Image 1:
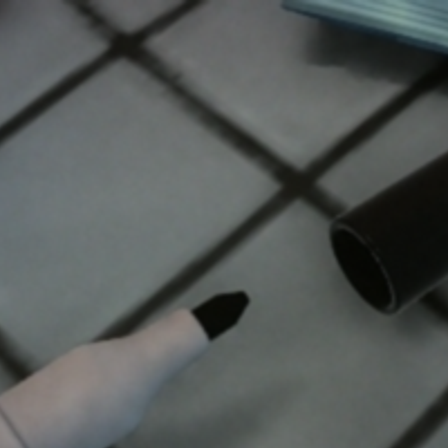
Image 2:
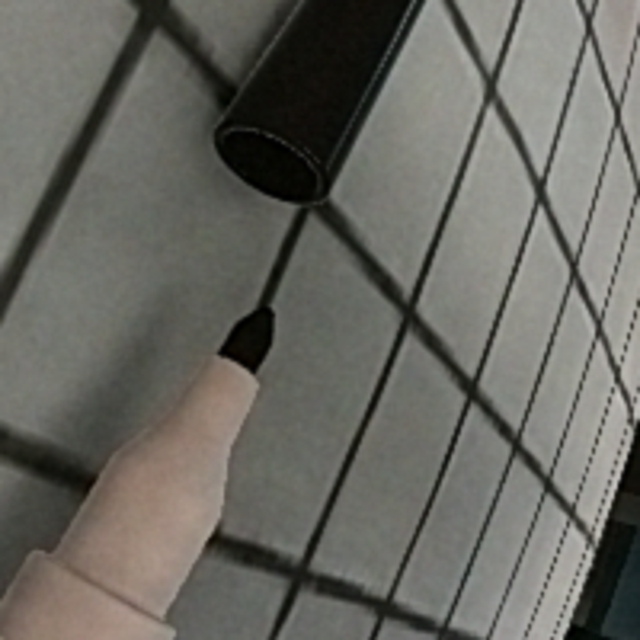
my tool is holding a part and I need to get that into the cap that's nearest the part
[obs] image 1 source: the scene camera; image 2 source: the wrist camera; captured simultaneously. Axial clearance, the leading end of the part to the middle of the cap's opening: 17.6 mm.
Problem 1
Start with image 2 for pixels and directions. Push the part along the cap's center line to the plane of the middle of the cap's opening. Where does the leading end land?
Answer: (342, 172)
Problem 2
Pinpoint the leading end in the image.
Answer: (267, 309)
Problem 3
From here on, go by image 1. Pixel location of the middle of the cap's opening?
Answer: (361, 268)
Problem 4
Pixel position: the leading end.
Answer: (246, 296)
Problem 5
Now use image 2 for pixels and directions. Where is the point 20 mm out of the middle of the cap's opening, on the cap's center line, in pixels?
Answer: (184, 312)
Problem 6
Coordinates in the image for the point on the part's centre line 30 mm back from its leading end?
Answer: (112, 577)
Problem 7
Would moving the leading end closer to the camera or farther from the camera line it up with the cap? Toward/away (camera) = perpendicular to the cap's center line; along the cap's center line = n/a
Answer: farther
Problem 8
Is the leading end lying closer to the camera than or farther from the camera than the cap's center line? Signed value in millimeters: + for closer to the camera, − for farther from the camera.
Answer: 7.1
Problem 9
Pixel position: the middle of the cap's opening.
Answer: (269, 166)
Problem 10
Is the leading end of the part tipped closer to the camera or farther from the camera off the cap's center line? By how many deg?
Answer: closer, 0.6°
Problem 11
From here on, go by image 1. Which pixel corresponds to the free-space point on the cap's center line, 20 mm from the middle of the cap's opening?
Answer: (238, 350)
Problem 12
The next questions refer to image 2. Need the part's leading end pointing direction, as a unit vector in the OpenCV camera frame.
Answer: [0.48, -0.80, 0.35]
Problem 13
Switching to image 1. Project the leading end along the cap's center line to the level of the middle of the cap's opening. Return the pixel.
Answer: (361, 222)
